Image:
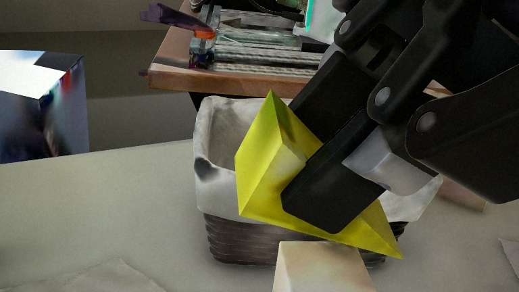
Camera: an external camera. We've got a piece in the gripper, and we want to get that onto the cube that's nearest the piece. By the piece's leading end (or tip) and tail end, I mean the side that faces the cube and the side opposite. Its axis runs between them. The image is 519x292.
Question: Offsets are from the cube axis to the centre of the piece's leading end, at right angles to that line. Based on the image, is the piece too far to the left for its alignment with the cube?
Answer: Yes
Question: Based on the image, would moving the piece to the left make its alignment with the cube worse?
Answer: Yes
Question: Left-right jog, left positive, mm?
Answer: -6.9 mm
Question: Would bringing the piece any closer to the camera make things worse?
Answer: No
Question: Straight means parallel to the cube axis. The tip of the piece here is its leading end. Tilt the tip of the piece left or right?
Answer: Right
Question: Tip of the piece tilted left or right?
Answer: Left
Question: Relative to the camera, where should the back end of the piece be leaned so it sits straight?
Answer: Away from the camera
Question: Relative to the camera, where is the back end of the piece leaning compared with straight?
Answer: Toward the camera
